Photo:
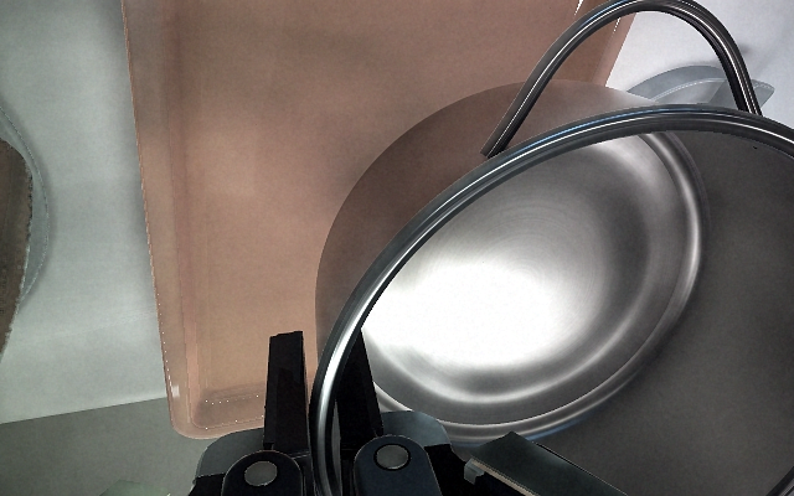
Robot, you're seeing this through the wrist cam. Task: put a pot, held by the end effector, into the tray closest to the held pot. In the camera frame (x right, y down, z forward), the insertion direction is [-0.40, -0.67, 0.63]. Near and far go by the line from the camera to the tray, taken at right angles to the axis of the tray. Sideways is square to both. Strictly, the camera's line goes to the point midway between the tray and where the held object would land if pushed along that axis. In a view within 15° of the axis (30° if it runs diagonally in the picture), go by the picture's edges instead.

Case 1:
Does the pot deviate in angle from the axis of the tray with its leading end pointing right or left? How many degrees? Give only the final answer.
2° right
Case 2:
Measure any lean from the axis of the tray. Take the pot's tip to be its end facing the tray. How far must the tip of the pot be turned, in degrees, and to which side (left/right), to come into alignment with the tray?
2 degrees, left
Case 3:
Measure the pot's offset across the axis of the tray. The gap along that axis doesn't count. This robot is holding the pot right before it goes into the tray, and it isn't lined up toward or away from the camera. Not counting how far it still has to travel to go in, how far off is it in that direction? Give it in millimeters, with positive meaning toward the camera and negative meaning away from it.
+10.3 mm
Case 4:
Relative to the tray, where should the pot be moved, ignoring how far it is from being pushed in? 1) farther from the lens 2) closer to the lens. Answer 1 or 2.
1
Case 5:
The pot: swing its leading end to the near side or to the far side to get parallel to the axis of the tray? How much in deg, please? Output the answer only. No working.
23° to the near side
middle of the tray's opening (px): (382, 230)
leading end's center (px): (517, 281)
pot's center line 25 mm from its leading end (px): (554, 330)
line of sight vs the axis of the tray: 49°
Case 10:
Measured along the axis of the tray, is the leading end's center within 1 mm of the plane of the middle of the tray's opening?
no
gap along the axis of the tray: 52.9 mm
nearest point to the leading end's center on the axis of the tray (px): (451, 346)
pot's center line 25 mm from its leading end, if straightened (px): (568, 350)
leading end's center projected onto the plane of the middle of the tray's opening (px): (434, 170)
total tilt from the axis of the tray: 23°
